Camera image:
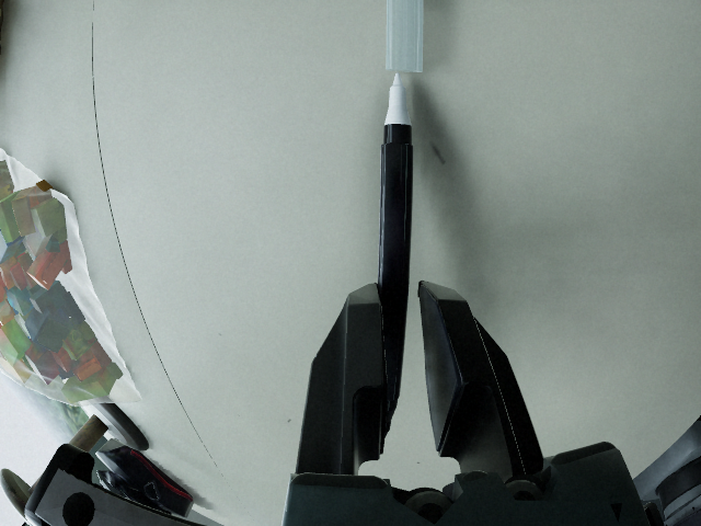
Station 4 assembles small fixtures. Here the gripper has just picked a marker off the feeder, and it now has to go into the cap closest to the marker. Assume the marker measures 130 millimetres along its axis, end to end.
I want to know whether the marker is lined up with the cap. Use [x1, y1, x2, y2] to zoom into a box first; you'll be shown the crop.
[320, 60, 430, 170]
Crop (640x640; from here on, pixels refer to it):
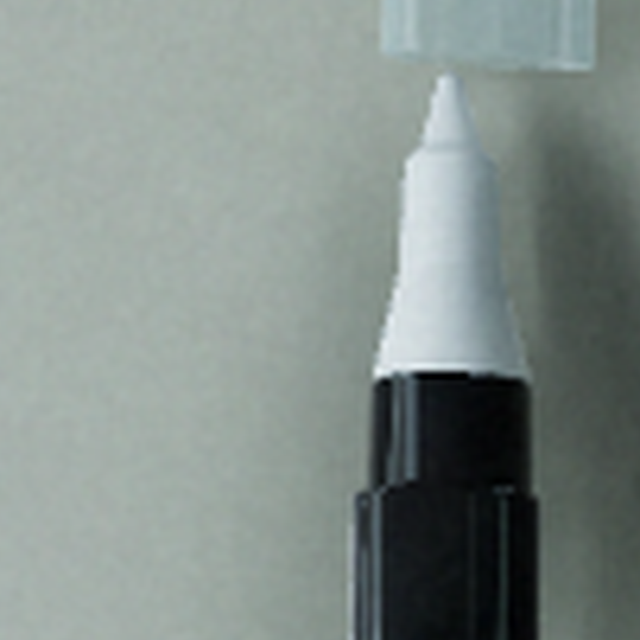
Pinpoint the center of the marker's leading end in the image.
(450, 71)
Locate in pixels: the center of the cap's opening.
(490, 61)
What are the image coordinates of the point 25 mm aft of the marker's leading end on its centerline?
(450, 530)
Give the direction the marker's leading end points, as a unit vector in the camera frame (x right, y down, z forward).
[0.01, -0.97, -0.23]
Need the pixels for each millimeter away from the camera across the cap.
1.2
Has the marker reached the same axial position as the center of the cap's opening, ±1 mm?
Yes
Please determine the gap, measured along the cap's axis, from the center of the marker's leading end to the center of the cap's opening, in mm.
0.5 mm
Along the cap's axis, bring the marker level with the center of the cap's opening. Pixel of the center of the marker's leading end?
(451, 62)
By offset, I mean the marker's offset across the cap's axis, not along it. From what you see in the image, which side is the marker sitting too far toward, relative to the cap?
The left
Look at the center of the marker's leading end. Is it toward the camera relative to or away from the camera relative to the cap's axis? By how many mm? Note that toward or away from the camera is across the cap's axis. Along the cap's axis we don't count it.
Can't tell exactly from this view: somewhere between 13.0 mm toward and 9.0 mm away. A closer look or another angle would help.
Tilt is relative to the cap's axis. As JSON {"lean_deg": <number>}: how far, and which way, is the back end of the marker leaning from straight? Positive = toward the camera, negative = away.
{"lean_deg": 17}
